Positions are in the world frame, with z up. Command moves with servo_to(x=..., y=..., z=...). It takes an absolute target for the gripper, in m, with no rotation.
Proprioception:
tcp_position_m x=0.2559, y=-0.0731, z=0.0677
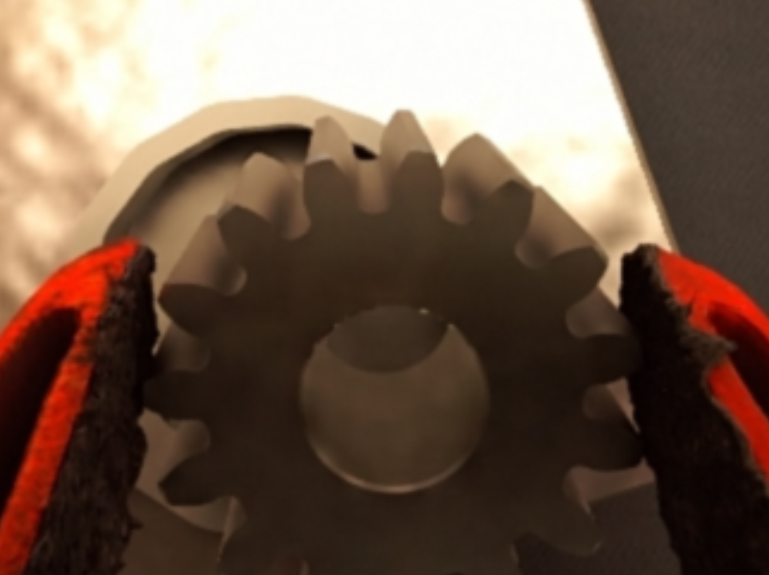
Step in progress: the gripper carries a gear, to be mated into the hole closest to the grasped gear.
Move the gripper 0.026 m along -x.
servo_to(x=0.2299, y=-0.0731, z=0.0677)
